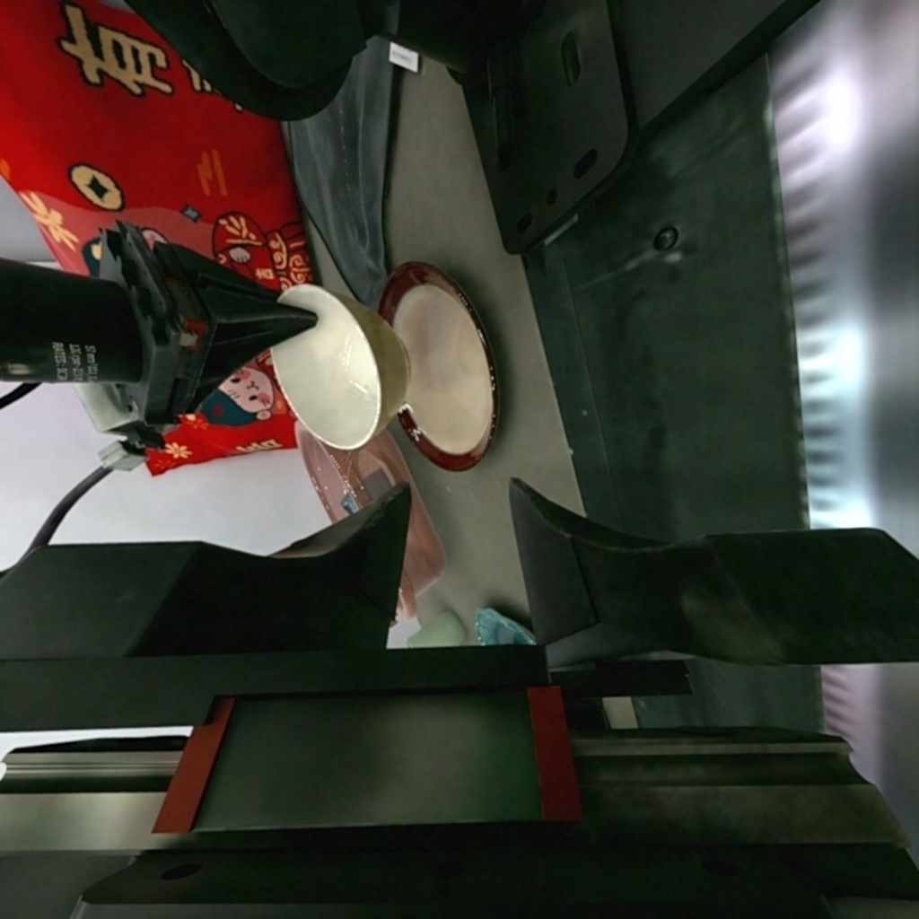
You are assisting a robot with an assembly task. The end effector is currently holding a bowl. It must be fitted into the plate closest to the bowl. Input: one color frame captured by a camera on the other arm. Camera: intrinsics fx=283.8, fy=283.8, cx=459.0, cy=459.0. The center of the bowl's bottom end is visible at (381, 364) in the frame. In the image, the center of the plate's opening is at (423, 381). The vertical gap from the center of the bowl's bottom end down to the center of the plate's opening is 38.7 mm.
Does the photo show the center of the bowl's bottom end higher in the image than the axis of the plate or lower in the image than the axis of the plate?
Higher
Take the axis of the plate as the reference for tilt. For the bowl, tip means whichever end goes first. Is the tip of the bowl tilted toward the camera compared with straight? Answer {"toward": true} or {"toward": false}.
{"toward": false}
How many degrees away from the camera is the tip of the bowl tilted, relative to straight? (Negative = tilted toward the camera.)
22°
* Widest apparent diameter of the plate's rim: 208 px
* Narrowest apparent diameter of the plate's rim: 104 px
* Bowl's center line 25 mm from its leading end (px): (361, 368)
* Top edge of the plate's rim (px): (395, 273)
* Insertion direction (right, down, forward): [0.77, -0.37, 0.52]
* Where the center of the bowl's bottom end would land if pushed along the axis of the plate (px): (416, 357)
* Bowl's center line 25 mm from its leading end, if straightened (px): (355, 370)
